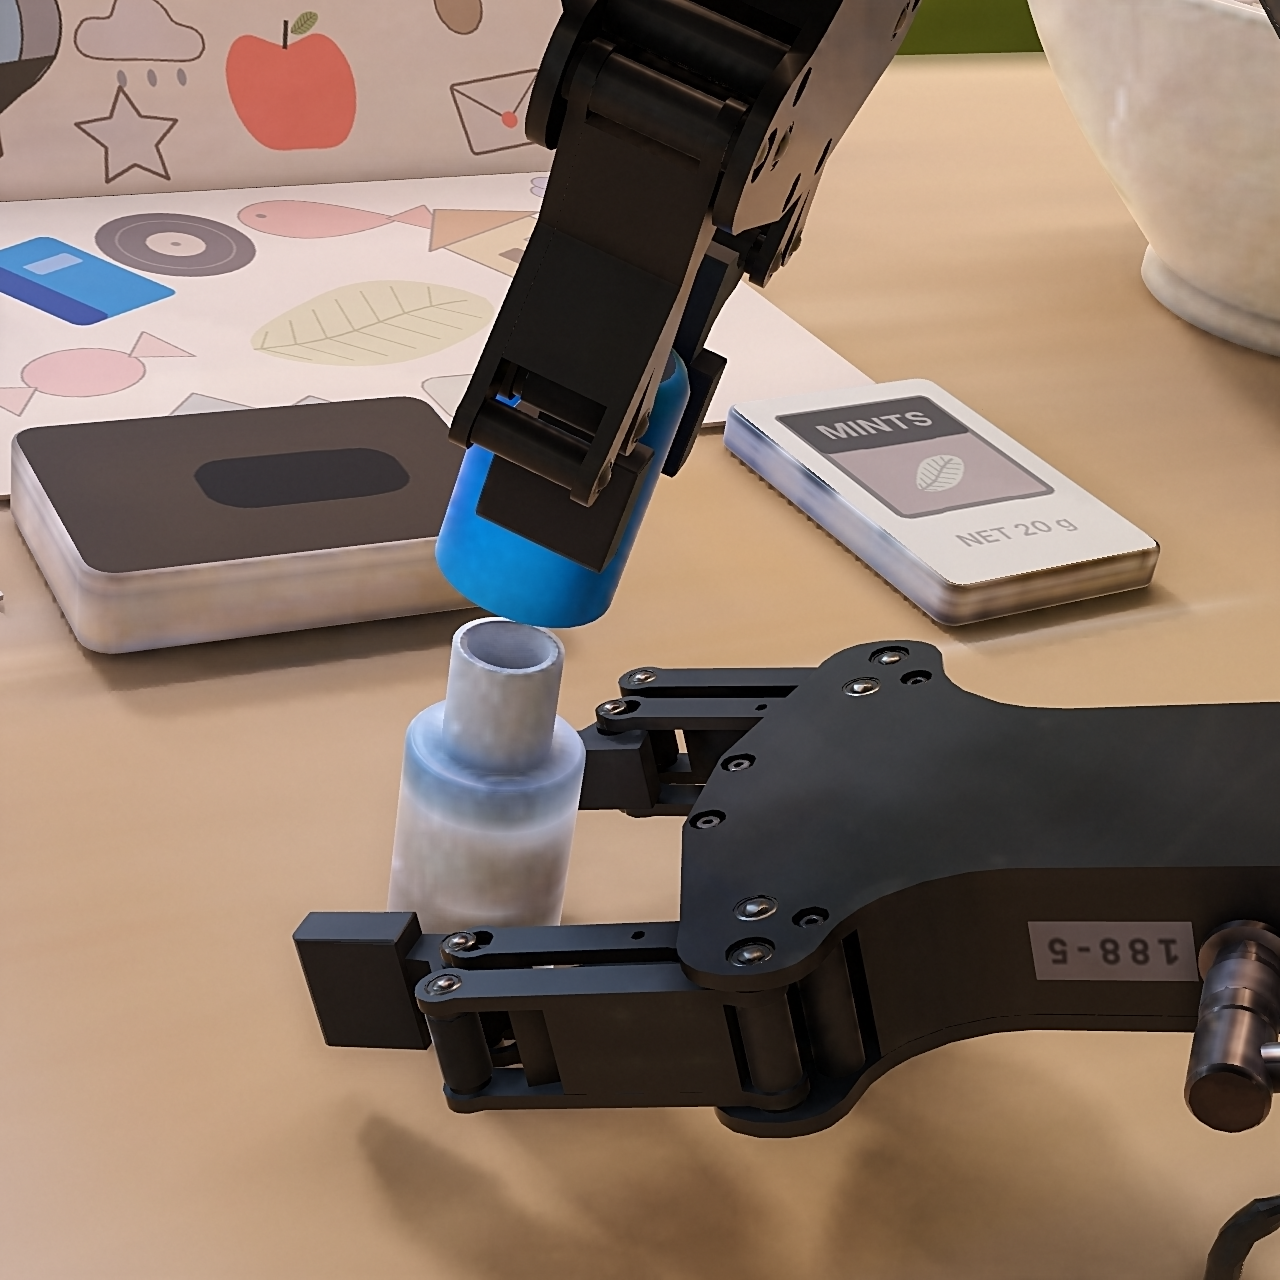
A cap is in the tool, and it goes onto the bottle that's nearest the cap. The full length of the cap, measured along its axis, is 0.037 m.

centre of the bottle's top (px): [508, 646]
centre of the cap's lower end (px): [524, 571]
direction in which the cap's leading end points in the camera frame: [-0.31, 0.78, 0.54]
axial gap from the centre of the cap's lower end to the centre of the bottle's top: 10.4 mm
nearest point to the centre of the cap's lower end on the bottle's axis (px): [517, 582]
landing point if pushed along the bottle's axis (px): [516, 634]

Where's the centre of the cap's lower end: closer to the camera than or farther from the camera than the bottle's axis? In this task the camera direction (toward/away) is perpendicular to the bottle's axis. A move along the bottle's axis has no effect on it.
farther

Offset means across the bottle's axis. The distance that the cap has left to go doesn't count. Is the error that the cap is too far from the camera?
Yes

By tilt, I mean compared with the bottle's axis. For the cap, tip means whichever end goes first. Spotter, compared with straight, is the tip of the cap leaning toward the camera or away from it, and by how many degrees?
Away from the camera, 3°

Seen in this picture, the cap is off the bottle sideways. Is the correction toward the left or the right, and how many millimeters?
Toward the left, 0.8 mm

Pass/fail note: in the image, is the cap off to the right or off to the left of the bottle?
Off to the right

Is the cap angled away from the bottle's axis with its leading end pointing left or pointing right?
left

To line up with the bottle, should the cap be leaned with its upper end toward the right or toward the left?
Its upper end should be leaned toward the left.
